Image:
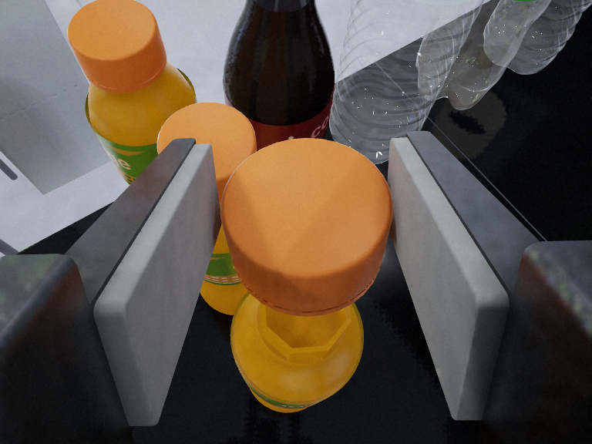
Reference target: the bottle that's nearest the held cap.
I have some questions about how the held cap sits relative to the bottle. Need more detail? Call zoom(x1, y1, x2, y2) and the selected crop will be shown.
zoom(190, 114, 520, 444)
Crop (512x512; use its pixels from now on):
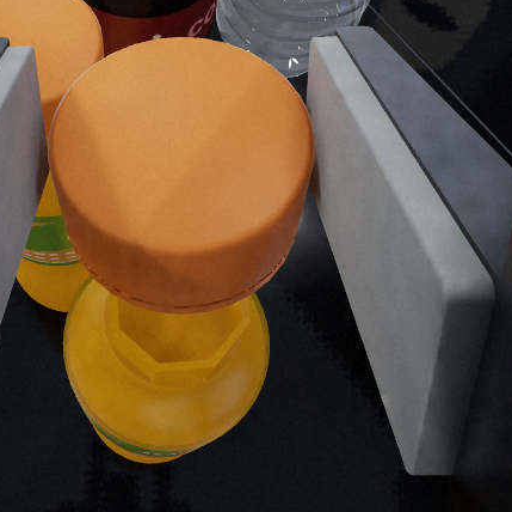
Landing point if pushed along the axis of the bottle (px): (167, 273)
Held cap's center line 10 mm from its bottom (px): (181, 166)
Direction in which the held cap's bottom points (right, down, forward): [0.03, 0.53, 0.85]
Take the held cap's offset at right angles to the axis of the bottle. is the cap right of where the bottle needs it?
no
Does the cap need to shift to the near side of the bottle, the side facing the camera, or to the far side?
near
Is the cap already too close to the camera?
No
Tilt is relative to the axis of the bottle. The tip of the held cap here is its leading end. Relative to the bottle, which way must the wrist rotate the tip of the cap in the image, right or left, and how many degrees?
Left, 6 degrees
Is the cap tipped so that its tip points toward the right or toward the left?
Its tip points toward the right.
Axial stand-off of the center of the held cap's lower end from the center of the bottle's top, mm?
Unclear from nearly end-on: probably 25 to 39 mm. A side view would settle it.
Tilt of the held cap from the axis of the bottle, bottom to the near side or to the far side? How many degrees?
7 deg to the near side
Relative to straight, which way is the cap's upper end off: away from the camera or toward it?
Its upper end is off away from the camera.
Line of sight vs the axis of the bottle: 14 deg
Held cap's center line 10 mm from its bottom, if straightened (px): (187, 175)
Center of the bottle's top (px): (178, 299)
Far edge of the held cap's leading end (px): (206, 113)
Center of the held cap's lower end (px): (181, 204)
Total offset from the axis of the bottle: 5.1 mm
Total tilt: 9 deg
